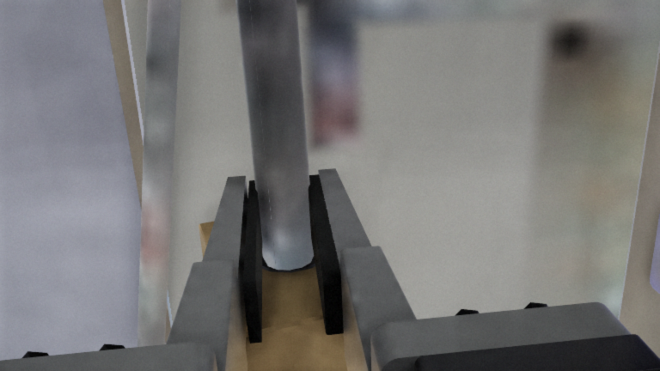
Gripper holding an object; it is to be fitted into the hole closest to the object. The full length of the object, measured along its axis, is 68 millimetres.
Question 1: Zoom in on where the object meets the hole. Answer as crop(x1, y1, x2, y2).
crop(160, 80, 420, 340)
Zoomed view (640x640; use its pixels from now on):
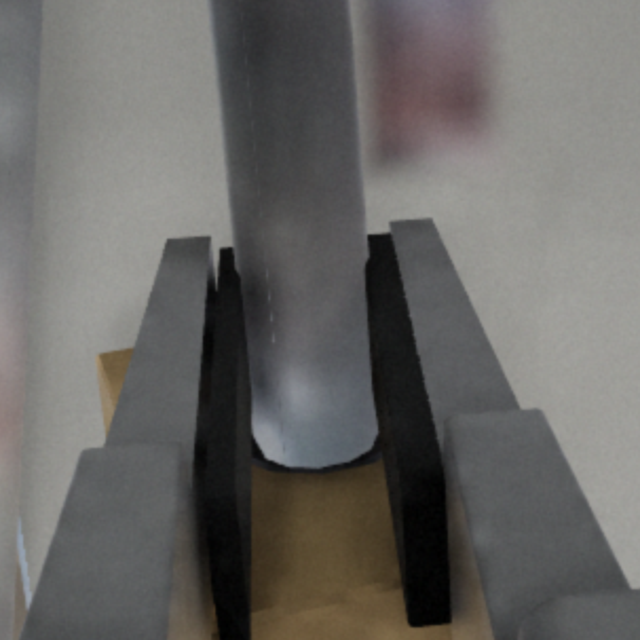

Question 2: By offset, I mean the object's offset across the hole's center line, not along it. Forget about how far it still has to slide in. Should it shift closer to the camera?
No

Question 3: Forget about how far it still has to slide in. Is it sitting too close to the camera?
Yes

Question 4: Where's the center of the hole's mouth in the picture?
(320, 428)

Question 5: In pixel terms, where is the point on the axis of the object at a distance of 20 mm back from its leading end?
(300, 244)

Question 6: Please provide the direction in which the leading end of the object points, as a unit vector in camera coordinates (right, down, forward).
[0.06, 0.94, 0.34]

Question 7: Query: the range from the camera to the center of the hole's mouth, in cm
14.6 cm

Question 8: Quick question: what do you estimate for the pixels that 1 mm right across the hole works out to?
10.4

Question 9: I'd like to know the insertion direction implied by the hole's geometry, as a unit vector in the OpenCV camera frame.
[0.05, 0.94, 0.34]

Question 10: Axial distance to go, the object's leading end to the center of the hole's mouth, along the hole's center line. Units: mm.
0 mm

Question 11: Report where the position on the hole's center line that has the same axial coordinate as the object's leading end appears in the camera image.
(320, 426)

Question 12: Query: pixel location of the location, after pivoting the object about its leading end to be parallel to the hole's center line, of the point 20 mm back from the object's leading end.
(302, 244)

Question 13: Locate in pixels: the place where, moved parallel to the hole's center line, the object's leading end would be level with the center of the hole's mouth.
(318, 446)
